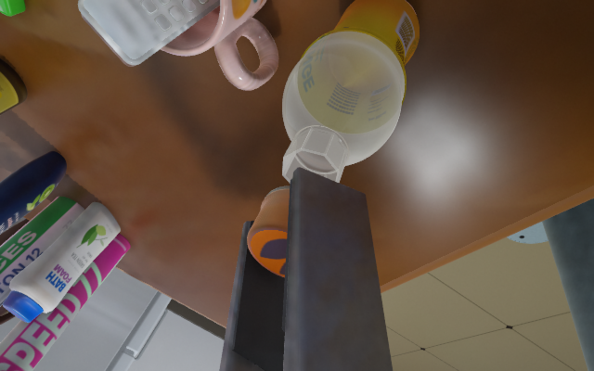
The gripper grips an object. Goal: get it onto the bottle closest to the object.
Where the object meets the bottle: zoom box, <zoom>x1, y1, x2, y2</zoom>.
<zoom>190, 120, 360, 290</zoom>
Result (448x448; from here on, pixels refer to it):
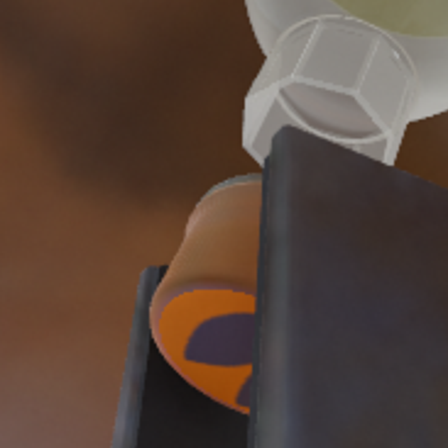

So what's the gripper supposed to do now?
Swing the object's back end 3 degrees right, pivoting on its leading end. Move the object 3.7 mm left. Then slide it straight on.
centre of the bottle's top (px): (316, 142)
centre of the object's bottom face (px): (295, 256)
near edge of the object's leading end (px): (325, 185)
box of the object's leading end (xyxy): [193, 171, 404, 331]
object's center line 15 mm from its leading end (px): (261, 330)
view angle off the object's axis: 50 degrees
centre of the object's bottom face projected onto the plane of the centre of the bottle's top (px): (335, 153)
